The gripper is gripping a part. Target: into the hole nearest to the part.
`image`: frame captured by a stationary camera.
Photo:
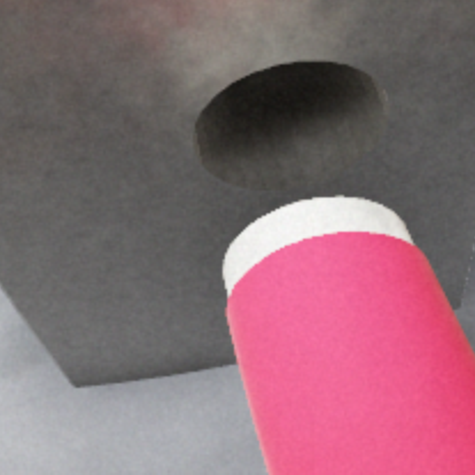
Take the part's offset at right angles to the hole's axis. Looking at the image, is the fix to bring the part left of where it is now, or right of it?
The fix is to bring it right.
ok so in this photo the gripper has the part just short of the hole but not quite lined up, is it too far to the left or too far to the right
too far to the left
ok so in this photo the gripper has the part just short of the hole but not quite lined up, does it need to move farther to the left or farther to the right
farther to the right
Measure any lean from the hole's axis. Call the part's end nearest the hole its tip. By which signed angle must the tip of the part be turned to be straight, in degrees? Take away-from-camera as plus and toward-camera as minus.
-9°
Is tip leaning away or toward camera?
away
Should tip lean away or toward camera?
toward
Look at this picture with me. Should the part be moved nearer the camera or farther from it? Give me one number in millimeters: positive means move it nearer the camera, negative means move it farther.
-2 mm
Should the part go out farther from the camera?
Yes
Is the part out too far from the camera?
No
